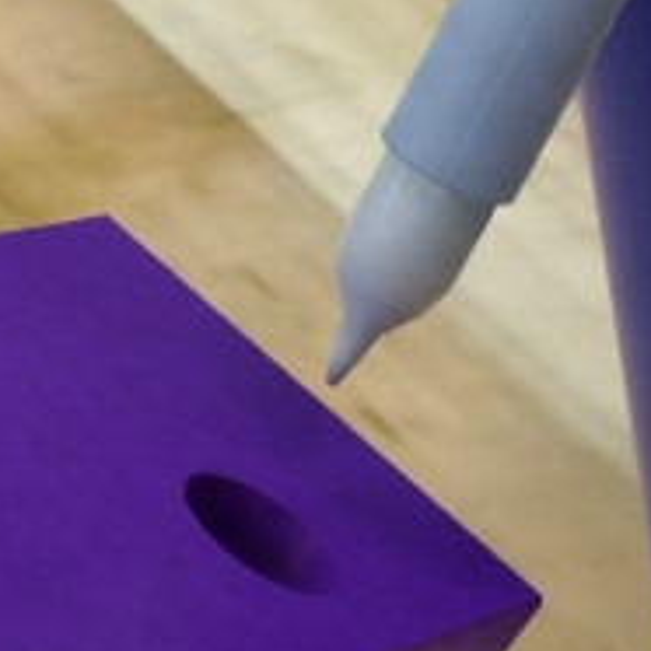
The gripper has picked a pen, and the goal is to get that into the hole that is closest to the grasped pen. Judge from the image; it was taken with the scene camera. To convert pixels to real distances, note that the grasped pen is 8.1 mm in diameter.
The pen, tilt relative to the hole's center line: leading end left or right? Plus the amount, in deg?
7° right
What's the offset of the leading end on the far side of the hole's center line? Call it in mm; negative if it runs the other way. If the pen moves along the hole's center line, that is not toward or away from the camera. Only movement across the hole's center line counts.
6
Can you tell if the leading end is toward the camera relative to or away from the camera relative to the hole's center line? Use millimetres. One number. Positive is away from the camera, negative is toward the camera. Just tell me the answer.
6
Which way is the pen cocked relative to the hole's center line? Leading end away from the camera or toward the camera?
Toward
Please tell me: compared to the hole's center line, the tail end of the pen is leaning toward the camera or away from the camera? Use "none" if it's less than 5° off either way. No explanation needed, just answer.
none
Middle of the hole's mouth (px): (262, 533)
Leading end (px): (330, 384)
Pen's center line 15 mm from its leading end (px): (456, 150)
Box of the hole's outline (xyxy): [184, 473, 340, 595]
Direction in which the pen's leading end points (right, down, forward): [-0.42, 0.83, 0.36]
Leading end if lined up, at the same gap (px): (333, 435)
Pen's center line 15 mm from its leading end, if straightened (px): (483, 170)
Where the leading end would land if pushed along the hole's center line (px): (260, 480)
